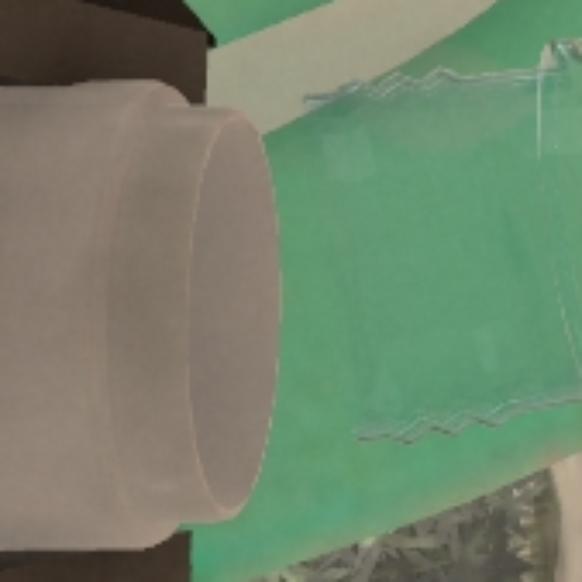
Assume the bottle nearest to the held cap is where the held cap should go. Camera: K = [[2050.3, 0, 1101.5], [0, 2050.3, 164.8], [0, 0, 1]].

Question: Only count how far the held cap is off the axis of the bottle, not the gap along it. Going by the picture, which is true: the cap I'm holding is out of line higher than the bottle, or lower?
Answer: lower

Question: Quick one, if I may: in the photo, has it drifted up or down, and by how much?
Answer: Down, 2.0 mm

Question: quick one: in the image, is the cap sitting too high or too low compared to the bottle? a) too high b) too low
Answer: b

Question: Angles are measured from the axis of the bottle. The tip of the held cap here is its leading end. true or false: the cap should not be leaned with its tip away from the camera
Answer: false

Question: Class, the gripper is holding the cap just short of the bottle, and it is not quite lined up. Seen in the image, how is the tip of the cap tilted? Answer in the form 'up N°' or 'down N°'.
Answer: down 8.8°
